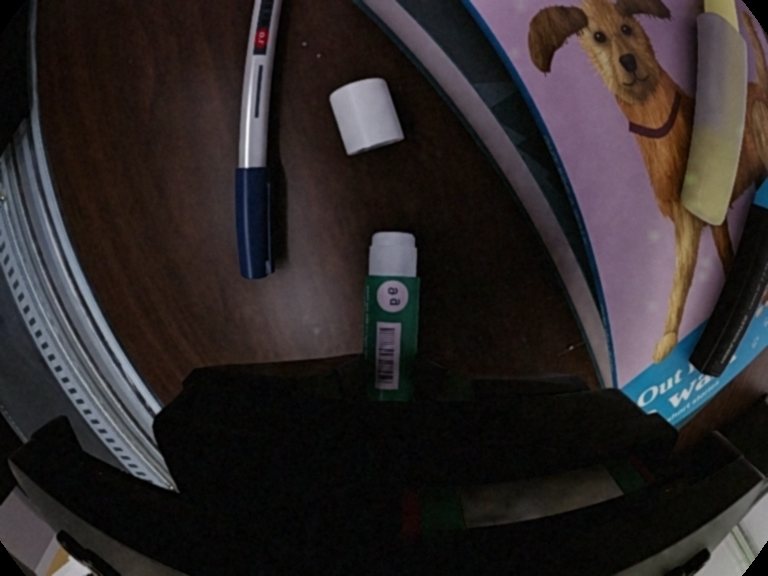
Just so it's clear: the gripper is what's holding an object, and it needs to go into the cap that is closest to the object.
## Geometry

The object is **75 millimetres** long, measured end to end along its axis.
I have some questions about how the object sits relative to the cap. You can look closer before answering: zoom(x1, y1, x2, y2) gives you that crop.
zoom(210, 0, 610, 400)
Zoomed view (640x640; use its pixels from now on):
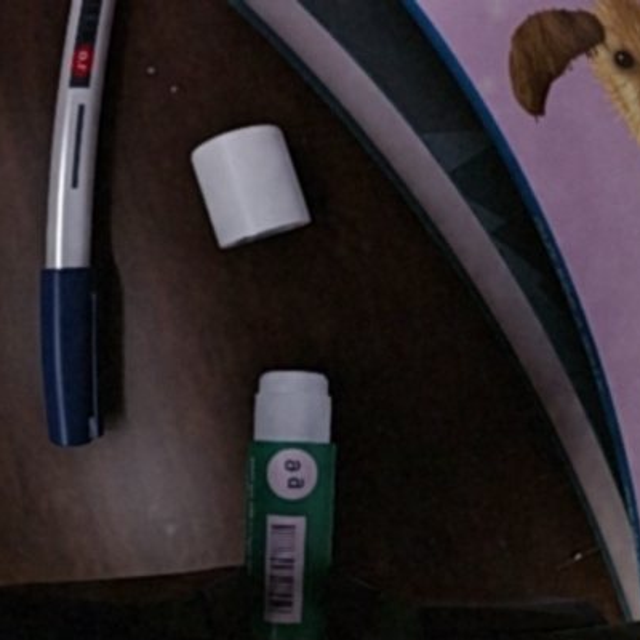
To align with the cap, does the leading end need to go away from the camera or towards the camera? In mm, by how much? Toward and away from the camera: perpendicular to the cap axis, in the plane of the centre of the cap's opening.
Can't tell exactly from this view: somewhere between 13.0 mm towards and 12.0 mm away. I'd look again from closer, or from another side.
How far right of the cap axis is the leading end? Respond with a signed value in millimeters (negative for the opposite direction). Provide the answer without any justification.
-3.1
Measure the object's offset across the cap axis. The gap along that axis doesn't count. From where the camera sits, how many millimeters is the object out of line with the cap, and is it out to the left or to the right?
3.1 mm, to the left
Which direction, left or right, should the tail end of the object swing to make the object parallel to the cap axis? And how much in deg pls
right, 18.3 deg
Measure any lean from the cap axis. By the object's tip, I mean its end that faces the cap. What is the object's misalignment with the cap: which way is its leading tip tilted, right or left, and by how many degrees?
Right, 18.3 degrees
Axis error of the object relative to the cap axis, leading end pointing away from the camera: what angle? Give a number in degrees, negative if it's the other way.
21.8
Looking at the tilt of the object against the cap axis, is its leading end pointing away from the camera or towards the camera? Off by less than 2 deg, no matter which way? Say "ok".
away
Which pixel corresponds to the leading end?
(294, 375)
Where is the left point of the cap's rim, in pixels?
(226, 246)
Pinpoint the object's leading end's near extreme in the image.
(296, 370)
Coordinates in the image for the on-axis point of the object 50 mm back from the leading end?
(285, 600)
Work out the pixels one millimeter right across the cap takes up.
4.8
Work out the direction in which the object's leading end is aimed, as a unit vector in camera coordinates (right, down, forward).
[0.04, -1.00, -0.03]
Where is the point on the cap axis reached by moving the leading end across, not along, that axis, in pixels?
(308, 372)
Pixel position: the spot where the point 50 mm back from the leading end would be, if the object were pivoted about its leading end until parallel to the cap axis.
(348, 559)
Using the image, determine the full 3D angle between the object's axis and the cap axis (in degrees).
28.2 deg
